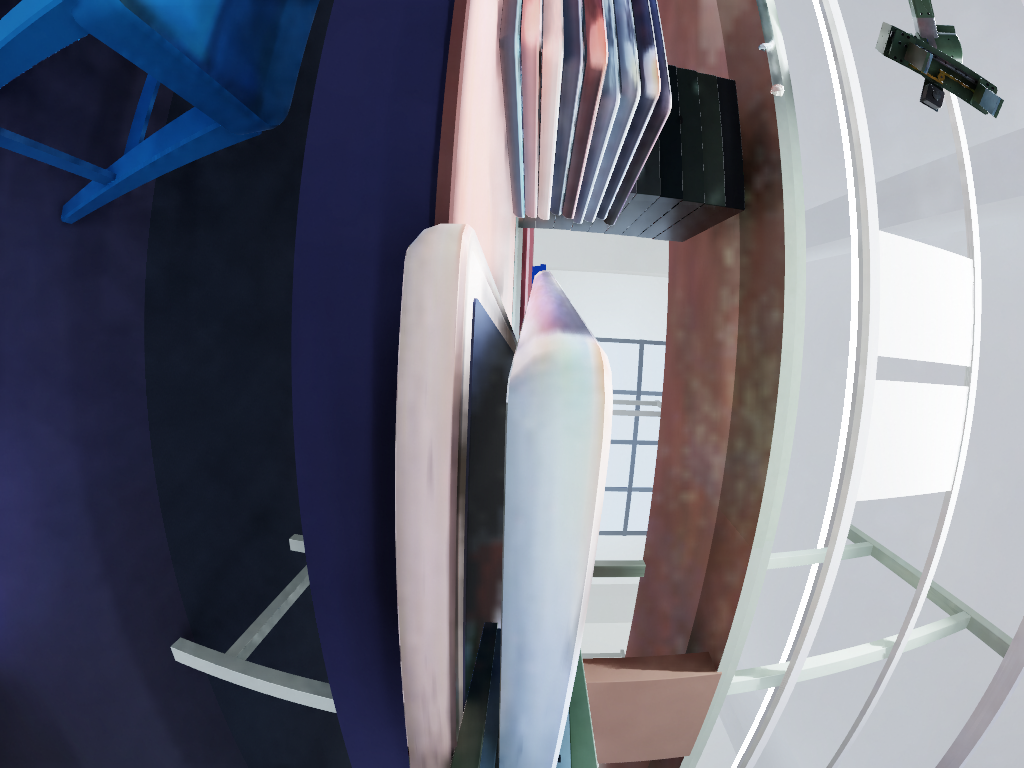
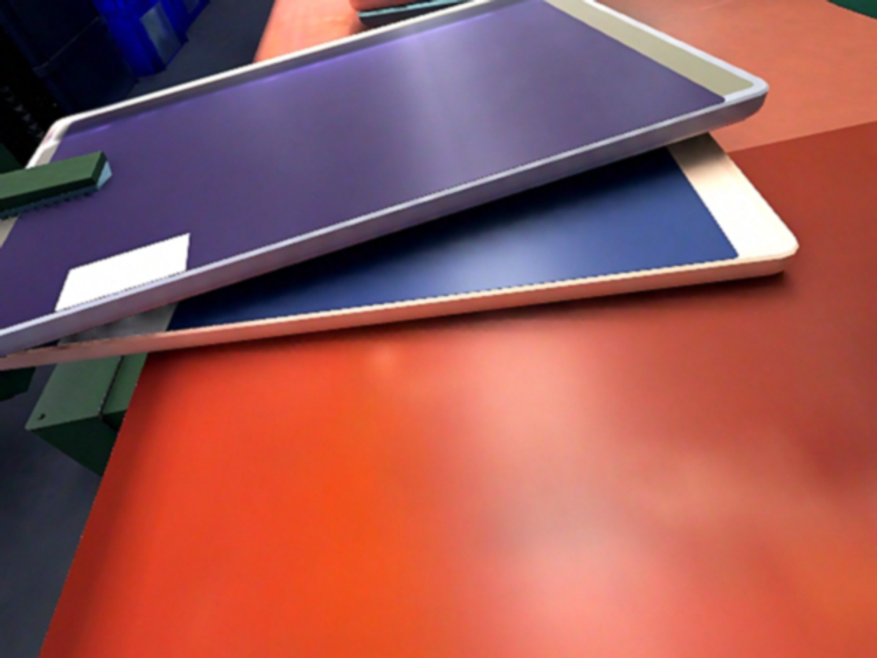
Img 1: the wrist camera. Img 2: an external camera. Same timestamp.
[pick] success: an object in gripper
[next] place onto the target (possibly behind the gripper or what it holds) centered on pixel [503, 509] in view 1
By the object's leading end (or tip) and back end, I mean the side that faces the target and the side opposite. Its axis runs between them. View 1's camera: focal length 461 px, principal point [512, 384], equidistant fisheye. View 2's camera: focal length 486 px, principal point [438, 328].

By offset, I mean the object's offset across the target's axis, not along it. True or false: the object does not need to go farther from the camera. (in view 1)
False
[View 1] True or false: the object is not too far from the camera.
True
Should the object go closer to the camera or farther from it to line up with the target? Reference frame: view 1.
Farther
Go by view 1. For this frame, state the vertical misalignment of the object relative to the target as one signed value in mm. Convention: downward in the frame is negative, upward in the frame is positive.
+14.1 mm
